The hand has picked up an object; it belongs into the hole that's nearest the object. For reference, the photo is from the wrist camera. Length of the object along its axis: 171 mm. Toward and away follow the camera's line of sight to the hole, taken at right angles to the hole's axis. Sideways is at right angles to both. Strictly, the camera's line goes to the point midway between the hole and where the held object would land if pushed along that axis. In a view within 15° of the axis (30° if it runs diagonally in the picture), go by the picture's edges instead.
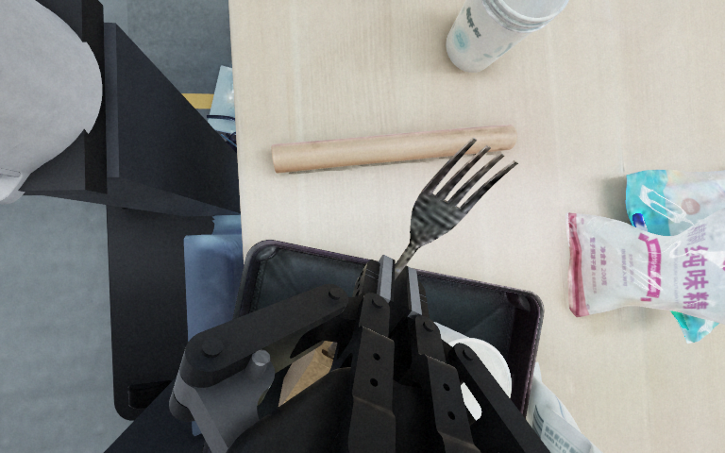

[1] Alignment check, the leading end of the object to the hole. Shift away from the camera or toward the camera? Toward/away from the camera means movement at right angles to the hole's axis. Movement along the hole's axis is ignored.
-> away
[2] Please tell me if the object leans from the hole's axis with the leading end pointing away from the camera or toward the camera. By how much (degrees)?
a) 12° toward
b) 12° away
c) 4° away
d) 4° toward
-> b
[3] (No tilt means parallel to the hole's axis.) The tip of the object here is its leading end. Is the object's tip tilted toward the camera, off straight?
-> No.
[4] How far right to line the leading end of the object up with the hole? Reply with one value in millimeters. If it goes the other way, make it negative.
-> -2
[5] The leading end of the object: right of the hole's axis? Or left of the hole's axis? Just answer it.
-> right
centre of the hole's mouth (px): (329, 355)
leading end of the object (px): (331, 356)
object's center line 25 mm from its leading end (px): (345, 337)
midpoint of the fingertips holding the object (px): (390, 281)
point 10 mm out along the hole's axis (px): (335, 345)
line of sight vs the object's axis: 35°
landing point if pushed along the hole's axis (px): (329, 358)
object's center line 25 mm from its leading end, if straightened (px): (347, 332)
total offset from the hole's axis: 3 mm
